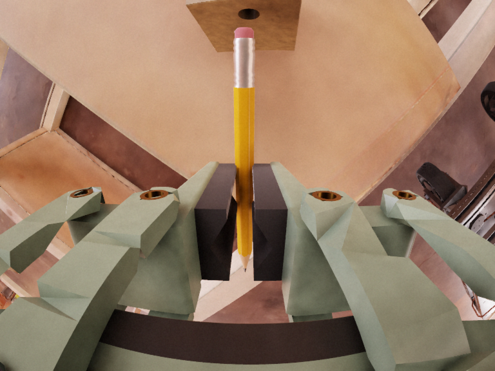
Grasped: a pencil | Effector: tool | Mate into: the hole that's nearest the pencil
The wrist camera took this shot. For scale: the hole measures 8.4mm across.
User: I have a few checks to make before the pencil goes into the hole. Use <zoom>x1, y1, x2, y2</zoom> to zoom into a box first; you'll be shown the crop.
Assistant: <zoom>190, 0, 330, 140</zoom>
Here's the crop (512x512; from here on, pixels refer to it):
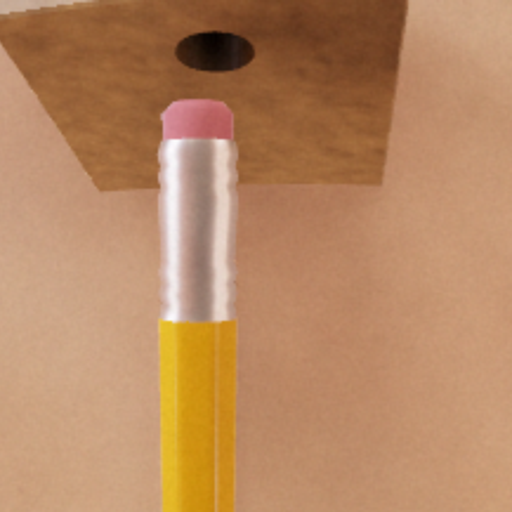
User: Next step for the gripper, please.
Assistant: Swing the pencil's tail end 23° toward the viewer, pivoting on its leading end. Shift the pencil 2 mm to the right and 5 mm away from the viewer. Then slide it straight in.
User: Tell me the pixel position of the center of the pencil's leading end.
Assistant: (198, 102)
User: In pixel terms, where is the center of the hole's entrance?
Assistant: (215, 52)
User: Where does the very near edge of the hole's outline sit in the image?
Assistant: (215, 31)
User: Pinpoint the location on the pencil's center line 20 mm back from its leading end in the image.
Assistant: (198, 297)
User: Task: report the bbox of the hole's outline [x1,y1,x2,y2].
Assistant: [174, 31, 255, 72]
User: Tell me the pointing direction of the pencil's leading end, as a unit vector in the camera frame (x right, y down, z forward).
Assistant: [0.00, -0.86, -0.52]
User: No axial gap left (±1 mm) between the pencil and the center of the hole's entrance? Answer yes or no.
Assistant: no
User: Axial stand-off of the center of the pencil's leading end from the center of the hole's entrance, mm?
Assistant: 10 mm
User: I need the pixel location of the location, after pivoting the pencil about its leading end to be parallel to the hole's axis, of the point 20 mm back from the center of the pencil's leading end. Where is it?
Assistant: (193, 289)
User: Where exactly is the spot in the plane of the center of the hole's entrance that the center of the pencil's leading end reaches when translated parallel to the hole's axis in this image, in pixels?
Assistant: (200, 25)
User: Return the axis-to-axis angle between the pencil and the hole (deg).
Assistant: 23
